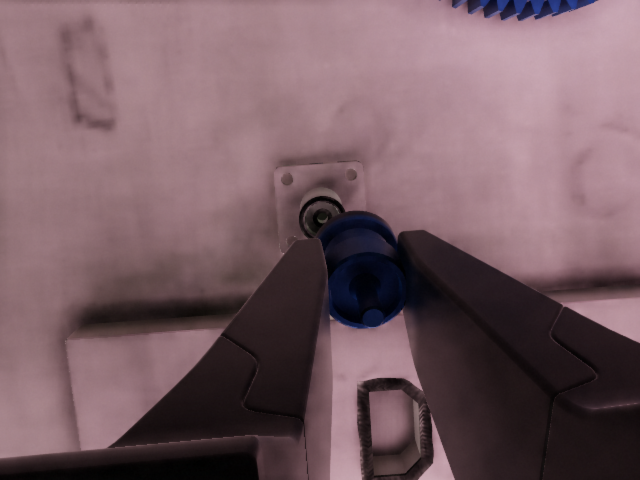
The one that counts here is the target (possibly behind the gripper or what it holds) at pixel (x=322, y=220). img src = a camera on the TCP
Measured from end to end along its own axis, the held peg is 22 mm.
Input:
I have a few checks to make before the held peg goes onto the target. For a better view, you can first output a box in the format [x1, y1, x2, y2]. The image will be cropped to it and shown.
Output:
[270, 180, 470, 380]
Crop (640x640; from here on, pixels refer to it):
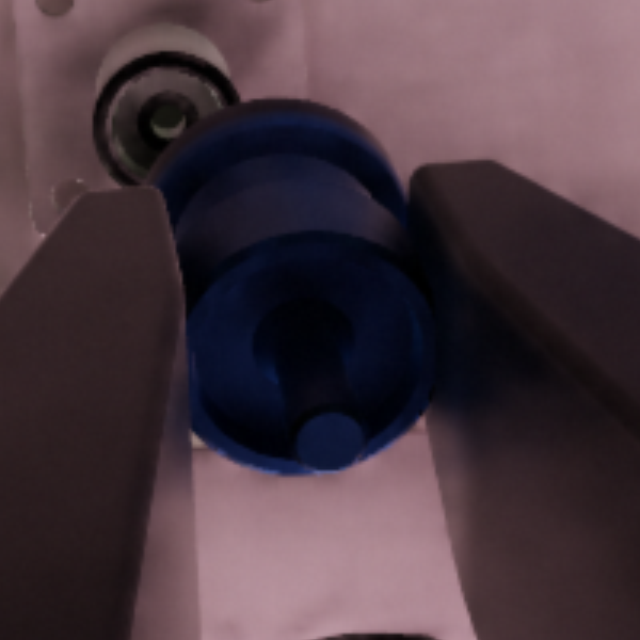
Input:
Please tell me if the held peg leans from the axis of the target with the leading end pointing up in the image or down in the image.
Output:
up
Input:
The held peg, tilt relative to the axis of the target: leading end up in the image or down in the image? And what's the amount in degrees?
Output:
15° up
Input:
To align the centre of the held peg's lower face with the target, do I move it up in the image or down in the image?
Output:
up
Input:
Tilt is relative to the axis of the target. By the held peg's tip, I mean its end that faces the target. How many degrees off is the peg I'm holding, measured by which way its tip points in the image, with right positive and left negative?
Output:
-3°
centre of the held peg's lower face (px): (270, 219)
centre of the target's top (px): (169, 128)
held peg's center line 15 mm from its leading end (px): (308, 360)
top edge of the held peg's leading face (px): (275, 93)
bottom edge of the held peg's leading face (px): (264, 338)
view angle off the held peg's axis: 27°
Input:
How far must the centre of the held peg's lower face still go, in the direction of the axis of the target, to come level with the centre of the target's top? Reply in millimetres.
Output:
Can't tell exactly from nearly end-on: about 1 to 15 mm. A side view would help.
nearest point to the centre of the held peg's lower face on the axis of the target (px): (171, 144)
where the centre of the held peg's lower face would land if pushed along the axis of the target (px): (263, 200)
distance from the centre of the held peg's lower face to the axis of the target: 6.6 mm
